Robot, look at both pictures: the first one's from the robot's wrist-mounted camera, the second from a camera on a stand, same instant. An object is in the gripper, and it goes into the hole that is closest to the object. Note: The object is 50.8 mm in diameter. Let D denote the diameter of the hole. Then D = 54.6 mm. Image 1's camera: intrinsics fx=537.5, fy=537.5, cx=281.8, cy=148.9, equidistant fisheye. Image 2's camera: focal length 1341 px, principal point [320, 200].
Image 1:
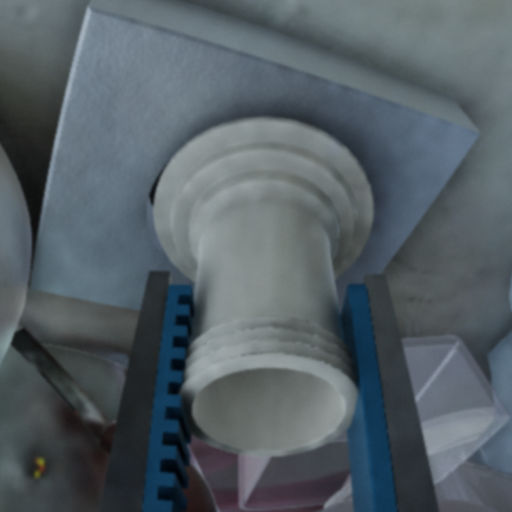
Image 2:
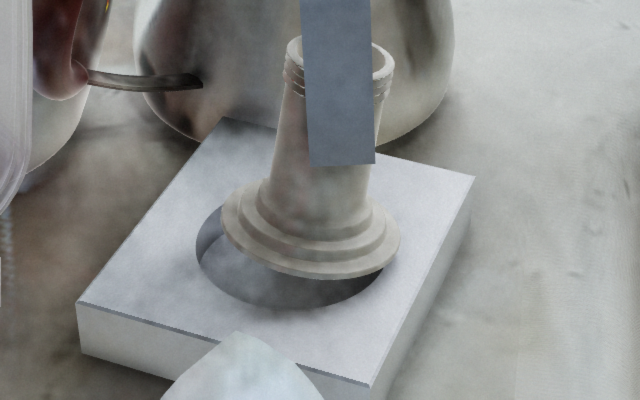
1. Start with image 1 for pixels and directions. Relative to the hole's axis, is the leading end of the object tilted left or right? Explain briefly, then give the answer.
Leading end at [263, 217]
50 mm back along its center line: [267, 395]
If it were straight, that would be at [305, 413]
The difference has a component of 31.7 px left
At about 6.12 px/mm, that's 31.7 / 6.12 = 5.2 mm
Its back end leans asin(5.2 / 50) = 6° that way, so its leading end points right
=> right
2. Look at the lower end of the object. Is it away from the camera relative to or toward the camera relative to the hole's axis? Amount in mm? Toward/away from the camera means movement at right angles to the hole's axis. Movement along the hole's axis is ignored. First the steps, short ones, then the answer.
Image 1: leading end at [263, 217], hole at [258, 215]
Image 2: leading end at [310, 228], hole at [292, 244]
Let g be the gap along the axis, d the offset away from image 1's camera, and s the offset to the right in image 1
s ≈ 1.1 mm
In image 1 it looks 0.6 mm out along the axis: 0.68 g + 0.73 d = 0.6
In image 2 it looks 5.1 mm across the axis (right is positive): -0.99 d + 0.15 s = 5.1
Solving: g = 6.2 mm, d = -5.0 mm
=> toward, 5.0 mm
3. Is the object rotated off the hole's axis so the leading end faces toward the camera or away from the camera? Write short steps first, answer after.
Leading end at [263, 217]
50 mm back along its center line: [267, 395]
If it were straight, that would be at [305, 413]
The difference has a component of 20.3 px toward the camera
At about 2.64 px/mm, that's 20.3 / 2.64 = 7.7 mm
Its back end leans asin(7.7 / 50) = 9° that way, so its leading end points away from the camera
=> away
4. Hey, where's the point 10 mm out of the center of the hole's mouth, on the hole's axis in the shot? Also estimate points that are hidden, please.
[264, 244]
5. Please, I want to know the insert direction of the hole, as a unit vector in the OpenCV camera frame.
[-0.16, -0.58, 0.80]
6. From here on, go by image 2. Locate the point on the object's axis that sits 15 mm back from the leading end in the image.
[318, 182]
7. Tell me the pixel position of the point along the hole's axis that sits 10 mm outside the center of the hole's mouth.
[292, 216]
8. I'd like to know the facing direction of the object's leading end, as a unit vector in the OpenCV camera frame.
[-0.15, 0.85, 0.51]
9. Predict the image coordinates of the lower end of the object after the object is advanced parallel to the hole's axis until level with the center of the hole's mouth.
[310, 245]
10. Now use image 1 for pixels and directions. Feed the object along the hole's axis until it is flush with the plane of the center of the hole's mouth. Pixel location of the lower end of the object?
[260, 199]
